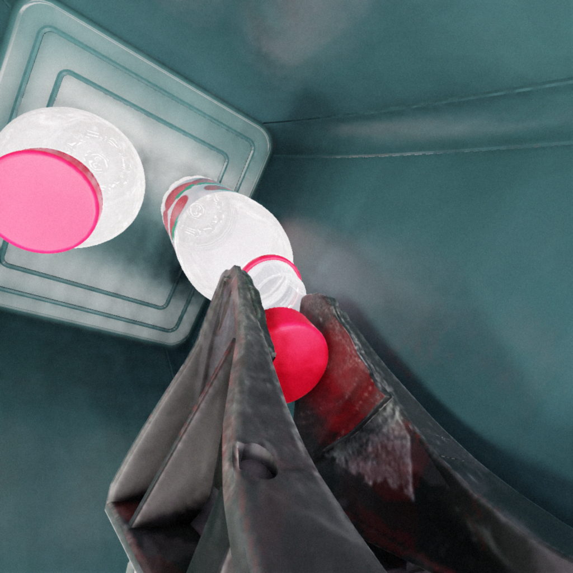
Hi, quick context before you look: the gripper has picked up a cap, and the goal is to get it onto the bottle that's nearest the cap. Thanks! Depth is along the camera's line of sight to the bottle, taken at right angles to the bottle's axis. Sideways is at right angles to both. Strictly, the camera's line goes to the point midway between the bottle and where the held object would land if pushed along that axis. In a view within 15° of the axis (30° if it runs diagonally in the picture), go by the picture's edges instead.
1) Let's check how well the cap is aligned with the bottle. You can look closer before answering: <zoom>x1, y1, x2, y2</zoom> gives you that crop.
<zoom>140, 240, 340, 440</zoom>
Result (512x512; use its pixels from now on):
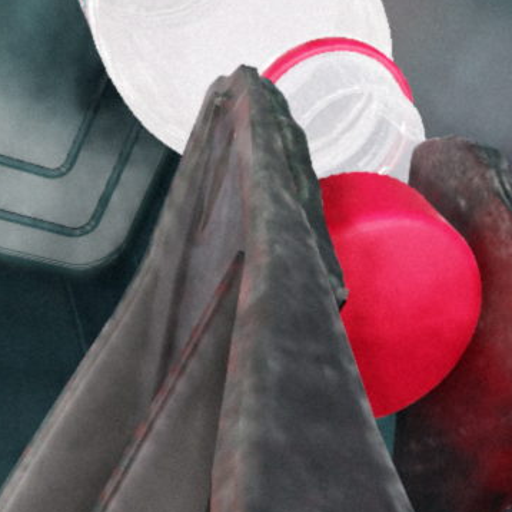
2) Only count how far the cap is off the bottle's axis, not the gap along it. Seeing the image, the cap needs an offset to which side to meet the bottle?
The right
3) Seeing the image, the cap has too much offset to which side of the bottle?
The left
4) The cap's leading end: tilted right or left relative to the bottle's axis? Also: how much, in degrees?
left, 1.2°
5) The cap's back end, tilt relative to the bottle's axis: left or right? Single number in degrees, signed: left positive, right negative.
-1.2
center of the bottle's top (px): [358, 154]
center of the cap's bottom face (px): [342, 274]
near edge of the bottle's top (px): [316, 101]
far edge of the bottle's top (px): [396, 204]
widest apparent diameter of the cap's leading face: 227 px
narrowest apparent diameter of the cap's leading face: 183 px
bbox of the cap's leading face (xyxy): [232, 170, 442, 372]
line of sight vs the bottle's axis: 31.4°
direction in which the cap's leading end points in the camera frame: [-0.38, -0.33, 0.86]
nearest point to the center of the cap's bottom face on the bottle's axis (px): [418, 219]
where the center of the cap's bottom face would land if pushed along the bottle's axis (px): [291, 202]
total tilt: 1.3°
